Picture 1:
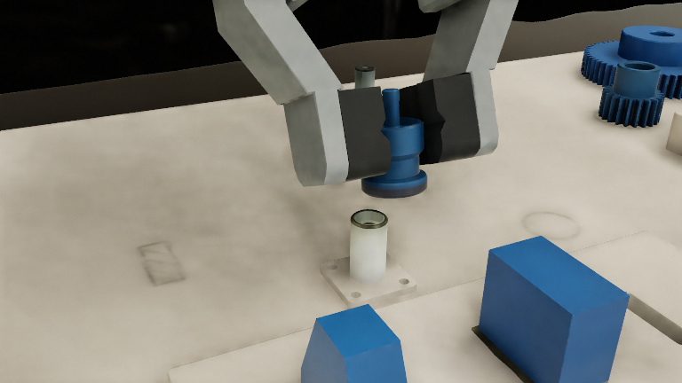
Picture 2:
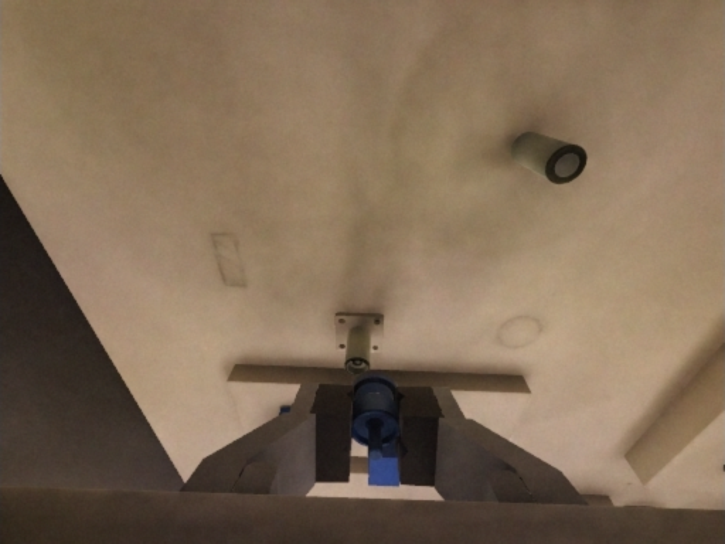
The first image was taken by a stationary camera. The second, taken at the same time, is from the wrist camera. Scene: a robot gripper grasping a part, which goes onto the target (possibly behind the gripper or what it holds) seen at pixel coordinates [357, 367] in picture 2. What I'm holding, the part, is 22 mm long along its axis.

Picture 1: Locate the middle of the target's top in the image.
(369, 217)
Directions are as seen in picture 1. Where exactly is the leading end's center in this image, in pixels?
(394, 189)
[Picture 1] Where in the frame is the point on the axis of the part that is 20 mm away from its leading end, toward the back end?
(390, 98)
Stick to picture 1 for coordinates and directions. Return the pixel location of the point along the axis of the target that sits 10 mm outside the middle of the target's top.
(370, 177)
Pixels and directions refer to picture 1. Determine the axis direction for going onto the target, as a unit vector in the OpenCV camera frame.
[-0.01, 0.89, 0.45]
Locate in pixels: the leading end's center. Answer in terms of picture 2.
(373, 388)
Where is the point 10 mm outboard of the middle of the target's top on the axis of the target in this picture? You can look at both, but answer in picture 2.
(355, 394)
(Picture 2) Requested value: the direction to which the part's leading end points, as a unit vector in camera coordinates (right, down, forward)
[0.02, -0.36, 0.93]
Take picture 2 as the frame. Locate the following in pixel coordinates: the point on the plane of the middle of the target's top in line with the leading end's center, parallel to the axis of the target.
(373, 371)
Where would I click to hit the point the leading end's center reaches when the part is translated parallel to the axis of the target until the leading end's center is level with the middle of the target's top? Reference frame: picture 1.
(393, 215)
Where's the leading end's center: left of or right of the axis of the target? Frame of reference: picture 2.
Right
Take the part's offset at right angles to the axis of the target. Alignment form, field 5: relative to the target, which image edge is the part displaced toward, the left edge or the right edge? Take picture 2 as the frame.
Right edge
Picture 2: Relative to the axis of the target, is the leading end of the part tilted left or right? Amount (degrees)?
Left, 1 degree
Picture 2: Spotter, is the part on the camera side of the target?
No
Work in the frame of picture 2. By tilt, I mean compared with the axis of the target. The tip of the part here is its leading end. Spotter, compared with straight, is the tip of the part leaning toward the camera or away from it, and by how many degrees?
Away from the camera, 11°
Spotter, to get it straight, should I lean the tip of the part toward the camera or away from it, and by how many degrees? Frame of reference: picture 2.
Toward the camera, 11°
